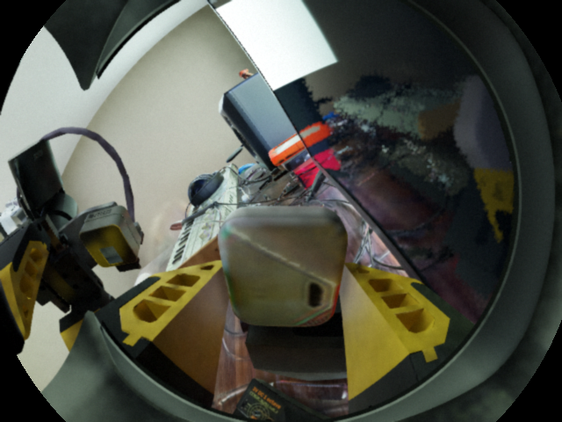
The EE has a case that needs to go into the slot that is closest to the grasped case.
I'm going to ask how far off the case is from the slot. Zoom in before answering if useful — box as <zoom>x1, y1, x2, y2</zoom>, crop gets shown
<zoom>130, 132, 420, 422</zoom>
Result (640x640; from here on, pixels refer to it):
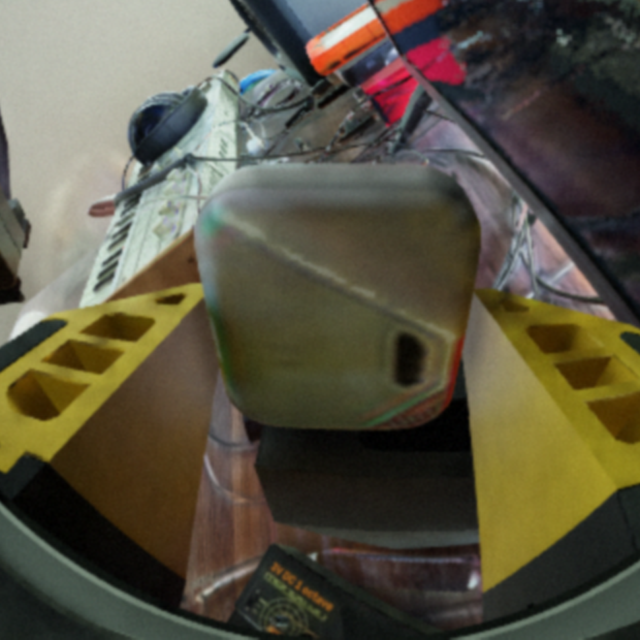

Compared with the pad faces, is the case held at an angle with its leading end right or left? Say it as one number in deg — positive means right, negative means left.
0

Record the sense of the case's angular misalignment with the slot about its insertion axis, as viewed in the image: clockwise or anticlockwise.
anticlockwise

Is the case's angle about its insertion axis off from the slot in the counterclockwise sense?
Yes.

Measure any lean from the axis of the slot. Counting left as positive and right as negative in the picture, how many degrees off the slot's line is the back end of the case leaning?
3°

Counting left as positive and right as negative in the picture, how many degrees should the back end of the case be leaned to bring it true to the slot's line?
-3°

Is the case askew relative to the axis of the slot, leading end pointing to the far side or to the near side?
Near side

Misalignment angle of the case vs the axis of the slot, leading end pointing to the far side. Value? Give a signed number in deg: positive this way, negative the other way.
-7

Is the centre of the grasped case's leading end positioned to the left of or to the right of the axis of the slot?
Left

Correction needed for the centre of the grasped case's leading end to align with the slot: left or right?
Right
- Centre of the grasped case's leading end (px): (339, 410)
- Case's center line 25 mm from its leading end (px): (338, 341)
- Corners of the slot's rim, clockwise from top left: (361, 395), (549, 395), (561, 445), (357, 449)
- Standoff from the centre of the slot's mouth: 4.6 mm
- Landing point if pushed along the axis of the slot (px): (338, 419)
